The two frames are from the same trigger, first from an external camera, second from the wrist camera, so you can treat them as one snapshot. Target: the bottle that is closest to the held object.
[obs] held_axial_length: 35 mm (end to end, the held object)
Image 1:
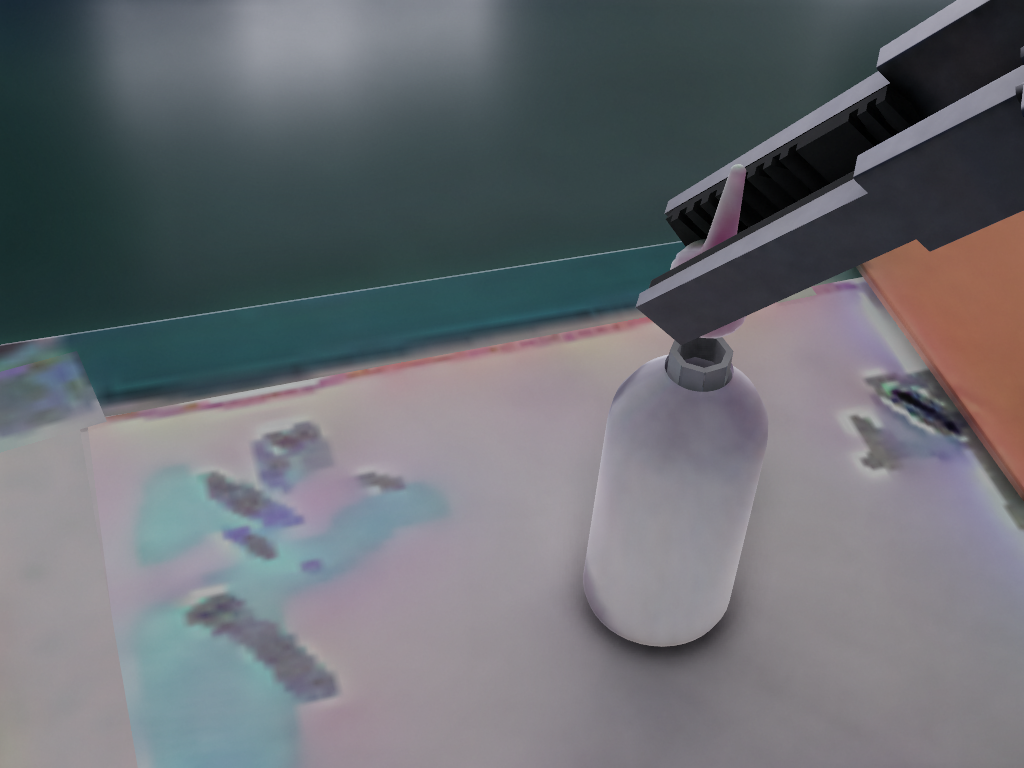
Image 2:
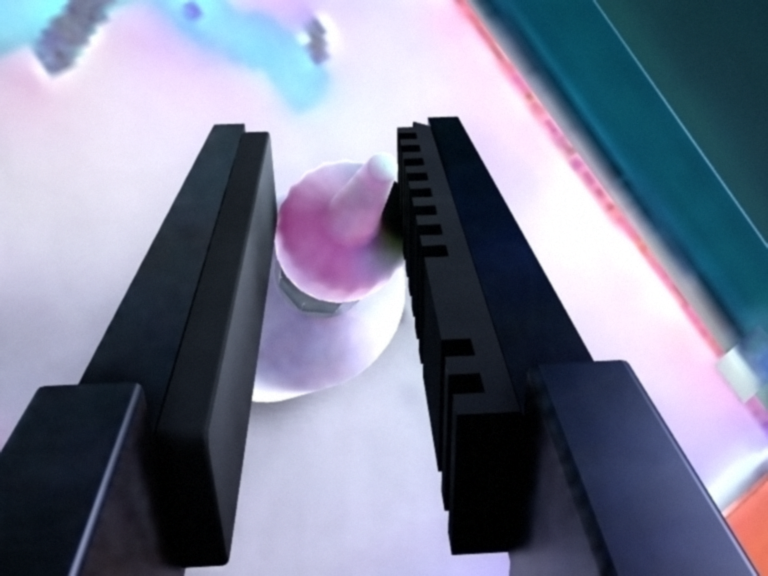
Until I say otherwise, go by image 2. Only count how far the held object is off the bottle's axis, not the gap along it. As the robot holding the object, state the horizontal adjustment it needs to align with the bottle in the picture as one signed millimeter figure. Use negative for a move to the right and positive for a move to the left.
+0.7 mm
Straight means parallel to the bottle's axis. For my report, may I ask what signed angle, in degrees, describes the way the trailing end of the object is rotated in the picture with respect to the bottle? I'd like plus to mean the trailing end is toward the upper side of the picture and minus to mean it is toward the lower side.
-3°
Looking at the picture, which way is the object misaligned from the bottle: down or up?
Up
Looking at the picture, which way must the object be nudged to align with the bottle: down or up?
Down
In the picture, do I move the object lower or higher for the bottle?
Move it lower in the picture.
